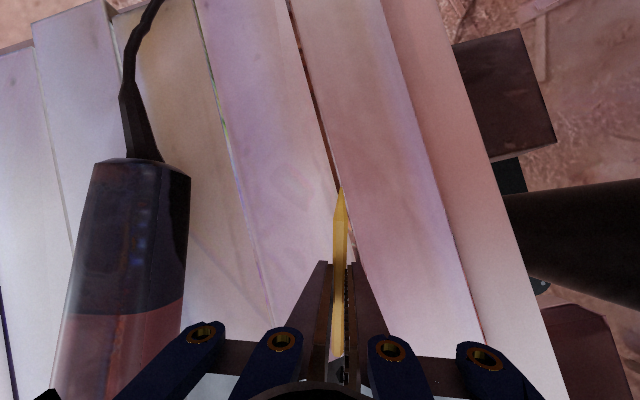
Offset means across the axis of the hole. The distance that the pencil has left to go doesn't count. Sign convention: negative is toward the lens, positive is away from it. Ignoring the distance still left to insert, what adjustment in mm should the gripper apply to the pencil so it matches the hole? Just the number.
-4.0

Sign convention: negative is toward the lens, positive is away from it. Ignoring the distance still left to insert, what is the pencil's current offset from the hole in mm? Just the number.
4.0

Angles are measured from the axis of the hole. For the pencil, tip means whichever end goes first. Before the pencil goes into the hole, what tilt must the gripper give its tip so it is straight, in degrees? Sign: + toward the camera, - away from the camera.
-4°

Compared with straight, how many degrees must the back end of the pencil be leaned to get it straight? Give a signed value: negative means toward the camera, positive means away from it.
-4°

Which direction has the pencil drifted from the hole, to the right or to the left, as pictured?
It has drifted to the left.
